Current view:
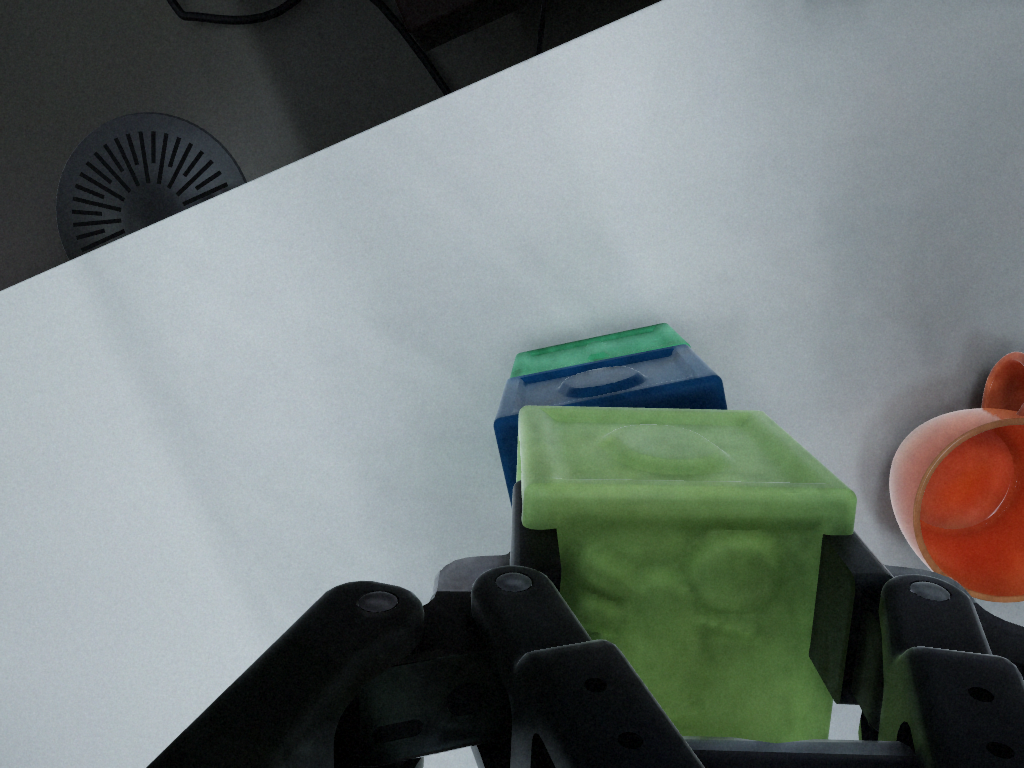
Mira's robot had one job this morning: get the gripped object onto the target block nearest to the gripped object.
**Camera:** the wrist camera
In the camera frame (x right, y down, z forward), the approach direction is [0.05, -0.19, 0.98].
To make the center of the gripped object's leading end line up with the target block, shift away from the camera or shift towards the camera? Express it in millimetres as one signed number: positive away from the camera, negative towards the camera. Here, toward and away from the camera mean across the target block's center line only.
-0.3
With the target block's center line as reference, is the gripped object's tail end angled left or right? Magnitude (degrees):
3° right
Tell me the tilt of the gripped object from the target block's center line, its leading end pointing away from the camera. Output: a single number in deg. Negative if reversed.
-3
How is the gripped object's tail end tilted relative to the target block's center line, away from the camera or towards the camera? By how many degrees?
3° away
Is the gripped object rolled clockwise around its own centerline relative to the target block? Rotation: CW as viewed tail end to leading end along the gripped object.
yes
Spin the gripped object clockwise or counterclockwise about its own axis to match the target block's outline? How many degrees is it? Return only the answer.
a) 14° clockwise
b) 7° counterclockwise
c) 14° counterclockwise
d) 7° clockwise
c
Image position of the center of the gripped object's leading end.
[634, 522]
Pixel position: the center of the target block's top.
[627, 509]
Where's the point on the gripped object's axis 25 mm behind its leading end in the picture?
[652, 569]
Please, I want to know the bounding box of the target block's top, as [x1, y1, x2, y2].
[491, 374, 761, 635]
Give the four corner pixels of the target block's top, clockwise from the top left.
[491, 420], [722, 374], [761, 596], [538, 635]
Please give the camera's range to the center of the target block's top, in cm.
21.2 cm
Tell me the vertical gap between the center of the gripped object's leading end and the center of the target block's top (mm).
8.6
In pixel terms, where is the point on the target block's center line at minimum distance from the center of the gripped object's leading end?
[630, 521]
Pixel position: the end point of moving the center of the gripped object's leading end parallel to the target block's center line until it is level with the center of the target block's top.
[631, 509]
